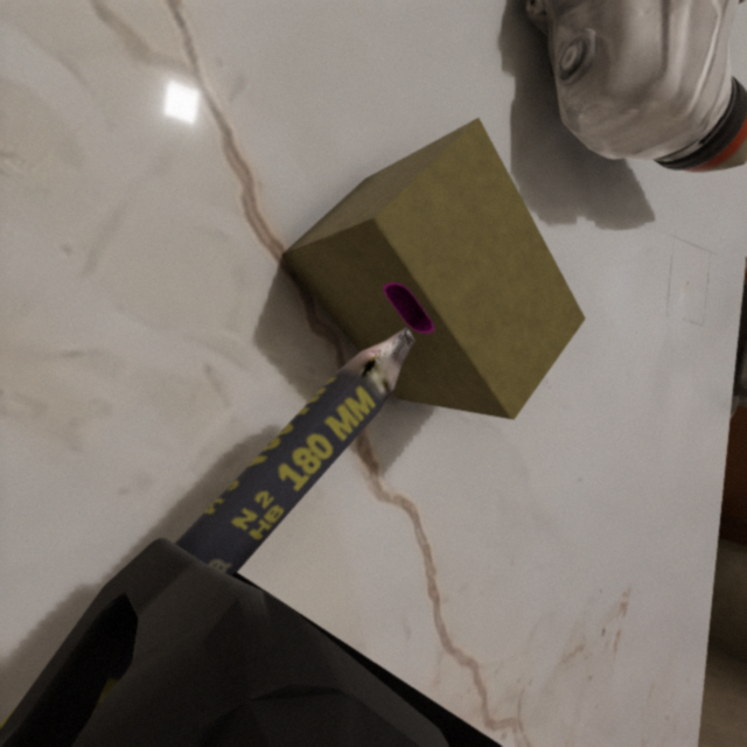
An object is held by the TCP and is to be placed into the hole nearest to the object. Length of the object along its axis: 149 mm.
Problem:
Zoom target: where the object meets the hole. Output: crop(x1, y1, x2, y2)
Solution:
crop(210, 190, 540, 520)
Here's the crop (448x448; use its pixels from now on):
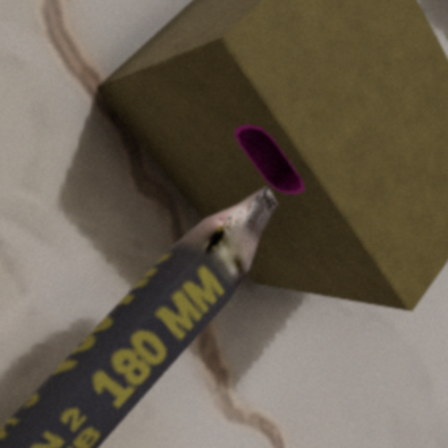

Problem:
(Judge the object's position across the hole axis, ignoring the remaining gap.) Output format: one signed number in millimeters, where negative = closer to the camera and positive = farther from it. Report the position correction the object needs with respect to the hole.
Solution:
12.1

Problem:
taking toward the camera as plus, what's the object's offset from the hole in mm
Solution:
+12.1 mm

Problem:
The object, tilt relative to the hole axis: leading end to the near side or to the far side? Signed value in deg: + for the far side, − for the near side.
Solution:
-1

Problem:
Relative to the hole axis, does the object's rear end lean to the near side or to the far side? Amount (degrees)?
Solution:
far side, 1 deg

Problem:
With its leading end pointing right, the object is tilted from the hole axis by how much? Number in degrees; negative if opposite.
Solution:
1
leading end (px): [271, 195]
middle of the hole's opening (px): [269, 160]
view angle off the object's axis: 65 deg
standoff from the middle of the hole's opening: 11.4 mm
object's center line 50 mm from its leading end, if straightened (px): [73, 420]
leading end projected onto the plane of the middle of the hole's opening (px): [308, 152]
